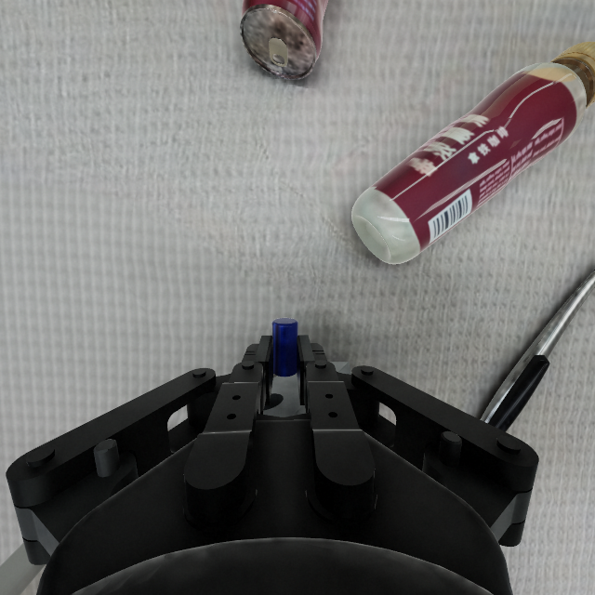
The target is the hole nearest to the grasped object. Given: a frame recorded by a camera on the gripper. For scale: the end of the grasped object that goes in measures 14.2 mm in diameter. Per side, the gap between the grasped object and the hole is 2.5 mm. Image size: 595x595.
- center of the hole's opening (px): [266, 401]
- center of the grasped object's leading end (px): [285, 371]
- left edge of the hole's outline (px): [249, 406]
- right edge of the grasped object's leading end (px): [297, 370]
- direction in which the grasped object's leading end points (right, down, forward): [-0.01, 0.98, 0.19]
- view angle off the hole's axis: 66°
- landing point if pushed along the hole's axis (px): [289, 392]
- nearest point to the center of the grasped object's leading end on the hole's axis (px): [261, 379]
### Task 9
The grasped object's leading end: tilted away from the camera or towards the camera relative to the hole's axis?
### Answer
away
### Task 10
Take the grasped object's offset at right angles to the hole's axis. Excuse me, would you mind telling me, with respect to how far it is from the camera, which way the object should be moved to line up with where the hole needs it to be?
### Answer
Nearer the camera
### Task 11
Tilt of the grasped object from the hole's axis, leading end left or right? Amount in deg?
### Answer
10° left
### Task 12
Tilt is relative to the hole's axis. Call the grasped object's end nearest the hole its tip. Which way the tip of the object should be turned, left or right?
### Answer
It should be turned to the right.
